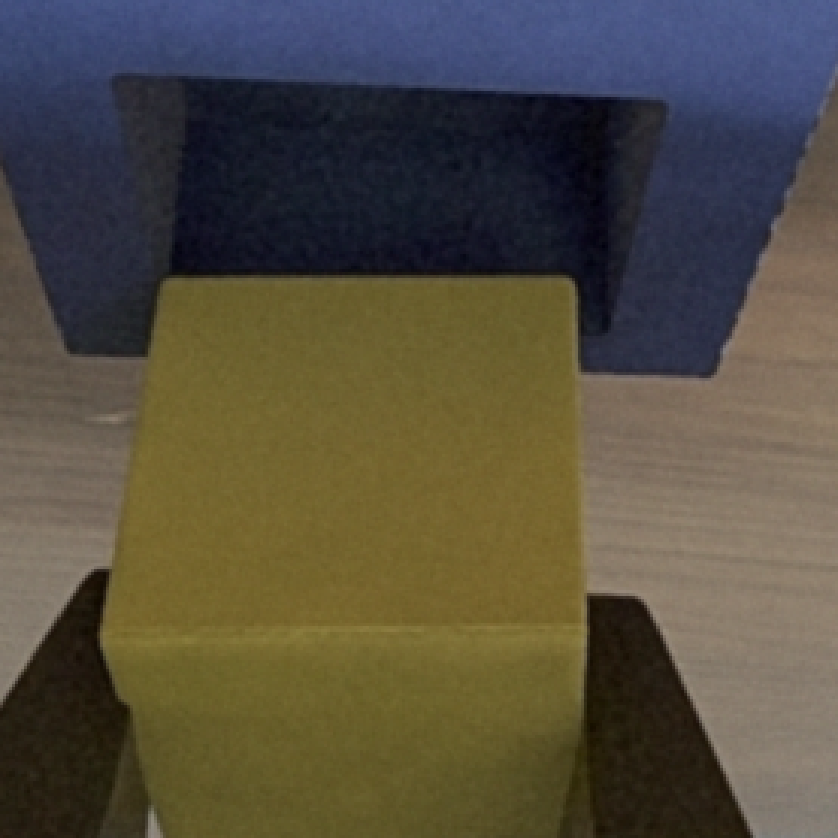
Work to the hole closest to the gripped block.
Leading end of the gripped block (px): (379,399)
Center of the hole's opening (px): (390,221)
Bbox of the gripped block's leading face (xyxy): [159, 271, 575, 509]
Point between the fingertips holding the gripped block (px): (397,602)
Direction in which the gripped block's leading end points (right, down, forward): [-0.02, -0.73, 0.69]
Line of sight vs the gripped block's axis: 52 deg
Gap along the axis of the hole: 3.4 mm
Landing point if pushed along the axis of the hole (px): (381,350)
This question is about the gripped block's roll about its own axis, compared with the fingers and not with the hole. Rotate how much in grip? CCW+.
-5°
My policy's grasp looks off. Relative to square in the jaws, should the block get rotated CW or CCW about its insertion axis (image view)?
CW
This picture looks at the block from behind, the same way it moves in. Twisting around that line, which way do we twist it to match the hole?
Clockwise.
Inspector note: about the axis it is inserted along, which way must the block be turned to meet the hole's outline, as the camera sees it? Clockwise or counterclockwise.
clockwise
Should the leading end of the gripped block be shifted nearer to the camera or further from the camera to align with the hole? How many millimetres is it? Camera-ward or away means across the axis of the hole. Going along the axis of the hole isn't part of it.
Nearer, 17.4 mm
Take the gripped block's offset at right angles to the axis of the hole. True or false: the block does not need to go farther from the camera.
True
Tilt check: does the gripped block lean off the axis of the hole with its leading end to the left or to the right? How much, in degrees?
0 deg
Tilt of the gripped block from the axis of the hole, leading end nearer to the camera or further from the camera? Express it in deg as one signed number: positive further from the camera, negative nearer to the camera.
14
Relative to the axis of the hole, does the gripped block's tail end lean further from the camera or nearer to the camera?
Nearer
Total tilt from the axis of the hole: 14 deg
